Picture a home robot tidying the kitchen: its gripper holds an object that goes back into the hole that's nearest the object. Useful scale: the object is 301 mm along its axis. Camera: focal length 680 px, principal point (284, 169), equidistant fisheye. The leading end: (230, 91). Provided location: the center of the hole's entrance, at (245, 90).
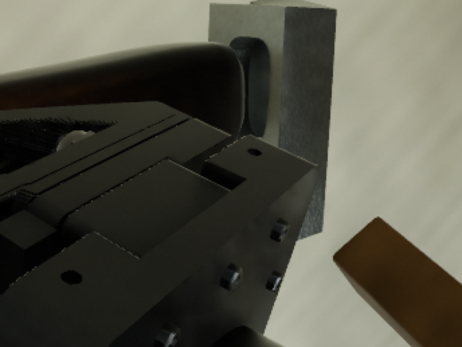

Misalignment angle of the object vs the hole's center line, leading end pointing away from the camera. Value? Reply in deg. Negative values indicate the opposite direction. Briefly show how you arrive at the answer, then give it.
Leading end at (230, 91)
20 mm back along its center line: (195, 102)
If it were straight, that would be at (189, 95)
The difference has a component of 4.6 px towards the camera
At about 1.84 px/mm, that's 4.6 / 1.84 = 2.5 mm
Its tail end leans asin(2.5 / 20) = 7° that way, so its leading end points away from the camera
Answer: 7
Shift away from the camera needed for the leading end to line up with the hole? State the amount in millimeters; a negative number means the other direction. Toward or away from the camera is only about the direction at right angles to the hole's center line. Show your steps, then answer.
Leading end at (230, 91), hole at (245, 90)
Gap along the axis ≈ 10.5 mm
Pushed straight in, it lands at (249, 89)
Its miss has a component of 4.1 px towards the camera
Scale that way ≈ 1.84 px/mm
Offset = 4.1 / 1.84 = 2.2 mm
Answer: 2.2
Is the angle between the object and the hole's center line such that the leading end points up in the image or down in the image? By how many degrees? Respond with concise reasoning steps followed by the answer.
Leading end at (230, 91)
20 mm back along its center line: (195, 102)
If it were straight, that would be at (189, 95)
The difference has a component of 7.7 px down in the image
At about 2.84 px/mm, that's 7.7 / 2.84 = 2.7 mm
Its tail end leans asin(2.7 / 20) = 8° that way, so its leading end points up in the image
Answer: up, 8°
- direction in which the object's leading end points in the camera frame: [0.55, -0.28, 0.79]
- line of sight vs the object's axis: 40°
